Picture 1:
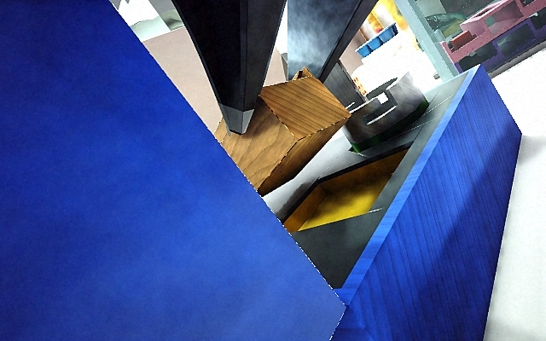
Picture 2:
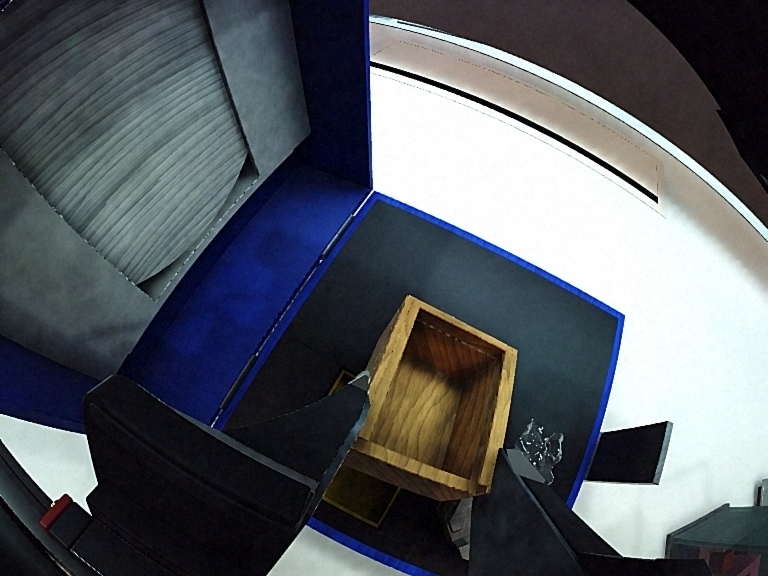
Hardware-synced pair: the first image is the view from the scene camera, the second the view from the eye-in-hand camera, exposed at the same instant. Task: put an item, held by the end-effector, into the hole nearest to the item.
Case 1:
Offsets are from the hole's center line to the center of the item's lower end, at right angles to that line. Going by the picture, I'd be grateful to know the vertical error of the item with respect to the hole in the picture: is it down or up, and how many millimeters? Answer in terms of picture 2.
Up, 12.8 mm
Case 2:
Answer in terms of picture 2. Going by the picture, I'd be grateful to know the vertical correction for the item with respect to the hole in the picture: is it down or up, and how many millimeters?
Down, 12.8 mm
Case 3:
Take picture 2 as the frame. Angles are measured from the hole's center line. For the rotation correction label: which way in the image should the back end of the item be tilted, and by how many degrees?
Left, 15.9°
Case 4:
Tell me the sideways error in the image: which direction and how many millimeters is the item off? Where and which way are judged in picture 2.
Right, 19.3 mm
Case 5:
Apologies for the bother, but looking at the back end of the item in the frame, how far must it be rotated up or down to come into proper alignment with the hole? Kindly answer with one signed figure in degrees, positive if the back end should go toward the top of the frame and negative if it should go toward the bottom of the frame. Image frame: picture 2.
-10.6°
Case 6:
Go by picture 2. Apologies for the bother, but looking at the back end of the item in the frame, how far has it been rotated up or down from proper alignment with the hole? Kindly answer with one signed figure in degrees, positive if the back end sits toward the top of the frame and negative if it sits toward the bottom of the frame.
+10.6°
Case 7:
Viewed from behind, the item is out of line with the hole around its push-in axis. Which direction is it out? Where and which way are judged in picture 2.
Counterclockwise
